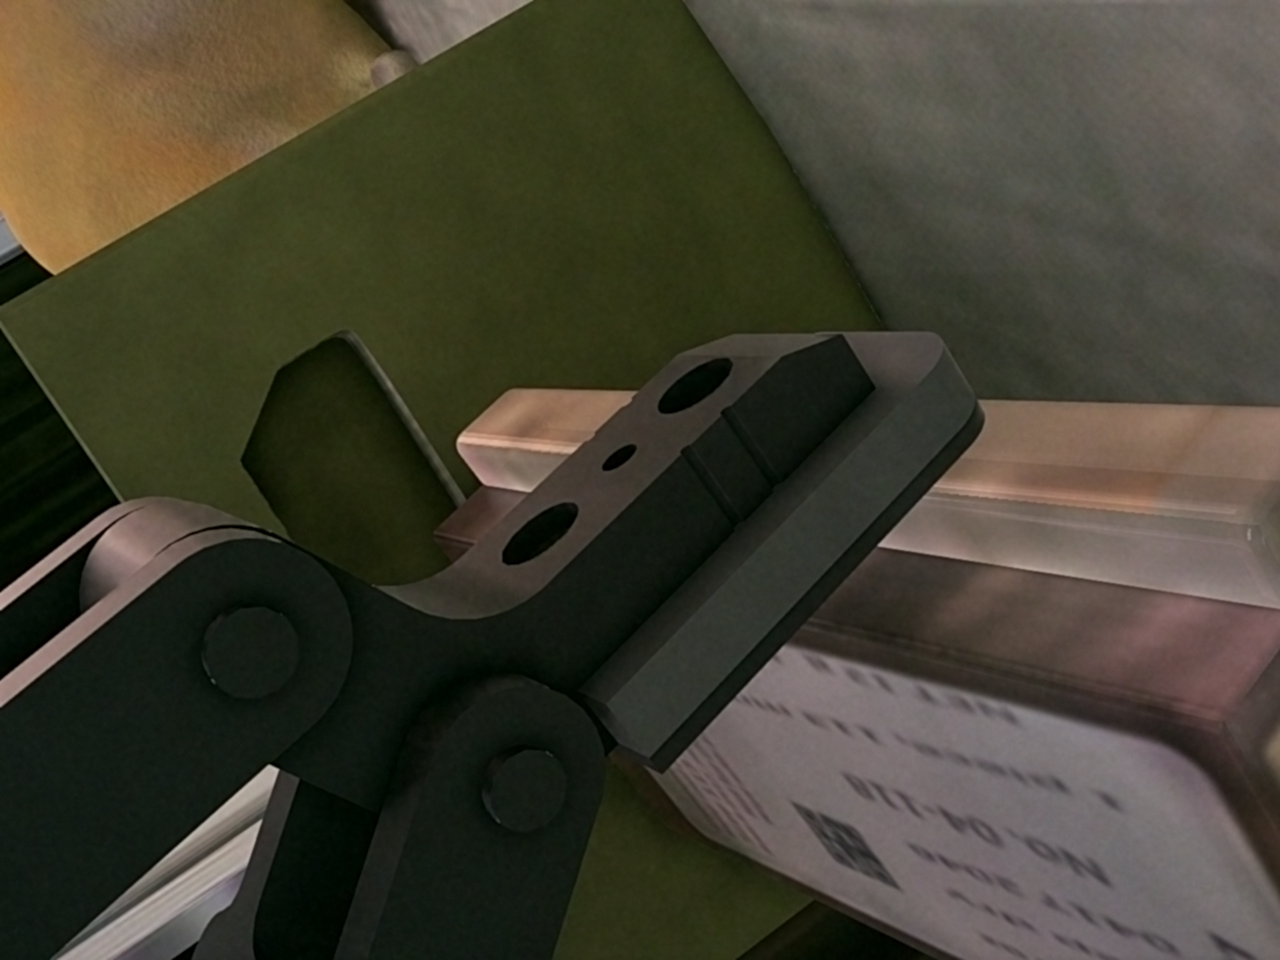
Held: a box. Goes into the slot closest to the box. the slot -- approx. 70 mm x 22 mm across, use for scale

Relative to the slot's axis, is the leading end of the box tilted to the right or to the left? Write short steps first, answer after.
Leading end at x=608, y=633
50 mm back along its center line: x=850, y=704
If it were straight, that would be at x=731, y=702
The difference has a component of 126.1 px to the right
At about 9.31 px/mm, that's 126.1 / 9.31 = 13.5 mm
Its rear end leans asin(13.5 / 50) = 16° that way, so its leading end points to the left
Answer: Left
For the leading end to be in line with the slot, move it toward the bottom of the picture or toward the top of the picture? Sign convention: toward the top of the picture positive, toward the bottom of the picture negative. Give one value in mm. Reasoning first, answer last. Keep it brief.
Leading end at x=608, y=633, slot at x=425, y=589
Gap along the axis ≈ 9.2 mm
Pushed straight in, it lands at x=592, y=624
Its miss has a component of 39.7 px toward the bottom of the picture
Scale that way ≈ 7.35 px/mm
Offset = 39.7 / 7.35 = 5.4 mm
Answer: 5.4
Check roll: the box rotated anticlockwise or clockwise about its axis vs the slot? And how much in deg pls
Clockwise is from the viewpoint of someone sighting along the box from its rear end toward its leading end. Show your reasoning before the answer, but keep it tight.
Across its leading end, its midline runs from x=553, y=689 to x=660, y=578
Matched to the slot, that would run from x=548, y=681 to x=666, y=586
So it's rolled about 8° anticlockwise
Answer: Anticlockwise, 8°
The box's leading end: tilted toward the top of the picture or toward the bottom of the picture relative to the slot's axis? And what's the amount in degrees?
Up, 1°
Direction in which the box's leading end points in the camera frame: [-0.51, -0.06, 0.86]
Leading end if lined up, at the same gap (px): x=434, y=597
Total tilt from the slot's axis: 16°
